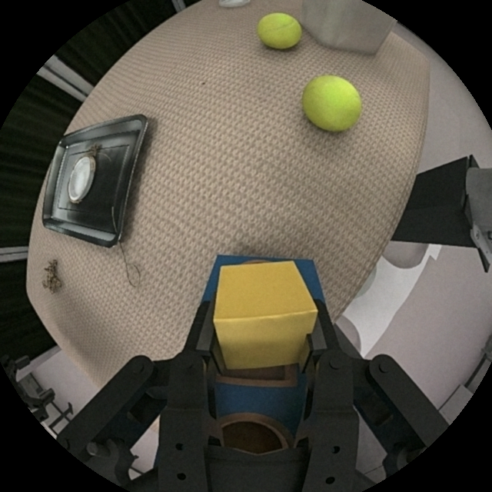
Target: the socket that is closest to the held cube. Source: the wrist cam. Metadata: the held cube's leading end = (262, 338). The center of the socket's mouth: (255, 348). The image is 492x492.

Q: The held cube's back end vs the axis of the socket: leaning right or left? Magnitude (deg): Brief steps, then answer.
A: Leading end at (262, 338)
30 mm back along its center line: (261, 296)
If it were straight, that would be at (266, 303)
The difference has a component of 5.9 px left
At about 2.4 px/mm, that's 5.9 / 2.4 = 2.5 mm
Its back end leans asin(2.5 / 30) = 5° that way, so its leading end points right
Answer: left, 5 deg
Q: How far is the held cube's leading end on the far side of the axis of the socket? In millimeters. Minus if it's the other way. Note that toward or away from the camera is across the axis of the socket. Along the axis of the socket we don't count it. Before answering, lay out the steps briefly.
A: Leading end at (262, 338), socket at (255, 348)
Gap along the axis ≈ 6.8 mm
Pushed straight in, it lands at (261, 344)
Its miss has a component of 4.9 px away from the camera
Scale that way ≈ 1.56 px/mm
Offset = 4.9 / 1.56 = 3.1 mm
Answer: 3.1
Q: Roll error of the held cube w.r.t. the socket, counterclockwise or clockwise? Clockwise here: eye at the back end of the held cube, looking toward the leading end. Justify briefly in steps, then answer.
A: Across its leading end, its midline runs from (227, 340) to (295, 334)
Matched to the socket, that would run from (228, 337) to (296, 338)
So it's rolled about 8° counterclockwise
Answer: counterclockwise
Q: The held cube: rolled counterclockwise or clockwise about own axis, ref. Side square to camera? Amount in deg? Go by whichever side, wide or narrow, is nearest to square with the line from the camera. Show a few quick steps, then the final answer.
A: Across its leading end, its midline runs from (227, 340) to (295, 334)
Square to the camera, that would run from (228, 337) to (296, 337)
So it's rolled about 6° counterclockwise
Answer: counterclockwise, 6 deg
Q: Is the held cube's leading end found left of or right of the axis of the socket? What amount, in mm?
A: right, 2.7 mm
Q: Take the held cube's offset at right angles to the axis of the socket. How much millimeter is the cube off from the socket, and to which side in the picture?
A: 2.7 mm to the right
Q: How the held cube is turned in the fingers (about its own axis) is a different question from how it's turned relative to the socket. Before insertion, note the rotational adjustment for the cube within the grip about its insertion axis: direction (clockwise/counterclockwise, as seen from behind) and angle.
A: Clockwise, 6°
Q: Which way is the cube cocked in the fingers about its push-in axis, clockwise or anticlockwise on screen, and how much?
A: anticlockwise, 6°
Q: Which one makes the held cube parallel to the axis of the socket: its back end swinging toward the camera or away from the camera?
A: toward
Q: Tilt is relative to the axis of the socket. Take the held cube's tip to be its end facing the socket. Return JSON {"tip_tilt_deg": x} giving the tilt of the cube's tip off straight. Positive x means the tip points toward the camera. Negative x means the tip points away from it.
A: {"tip_tilt_deg": 7}
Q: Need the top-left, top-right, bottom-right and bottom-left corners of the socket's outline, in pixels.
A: (227, 318), (287, 322), (290, 380), (216, 375)
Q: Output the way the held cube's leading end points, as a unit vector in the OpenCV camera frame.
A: [0.06, 0.90, 0.43]
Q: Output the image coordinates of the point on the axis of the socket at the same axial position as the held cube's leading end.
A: (256, 342)
